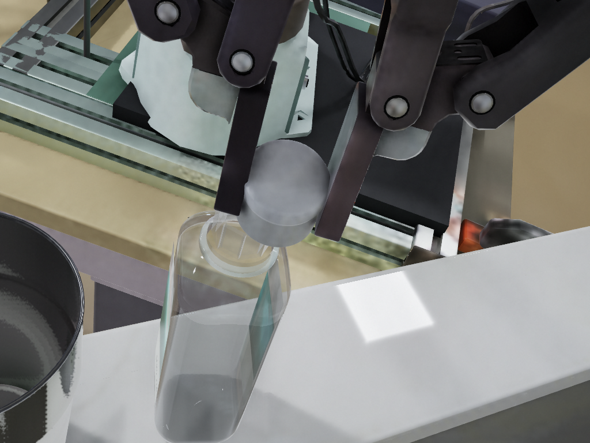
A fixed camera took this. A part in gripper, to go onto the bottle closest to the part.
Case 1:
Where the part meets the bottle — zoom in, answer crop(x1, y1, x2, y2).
crop(140, 100, 340, 300)
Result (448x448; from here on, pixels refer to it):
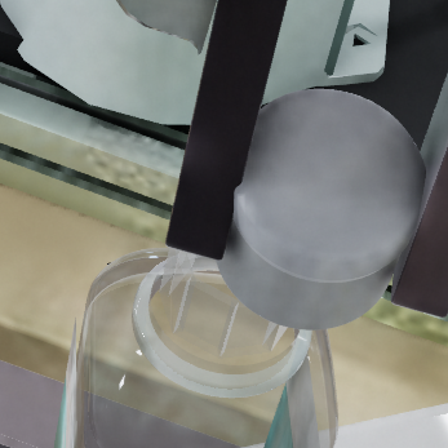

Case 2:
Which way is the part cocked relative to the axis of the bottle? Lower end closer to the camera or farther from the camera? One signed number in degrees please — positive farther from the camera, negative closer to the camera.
+14.6

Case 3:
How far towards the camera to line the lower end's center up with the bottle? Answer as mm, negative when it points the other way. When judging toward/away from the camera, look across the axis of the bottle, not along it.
-0.5
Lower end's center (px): (304, 247)
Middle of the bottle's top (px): (241, 253)
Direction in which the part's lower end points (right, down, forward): [-0.19, 0.45, 0.87]
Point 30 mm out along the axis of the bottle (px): (290, 80)
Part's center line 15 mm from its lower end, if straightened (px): (331, 164)
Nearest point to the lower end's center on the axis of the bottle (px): (248, 228)
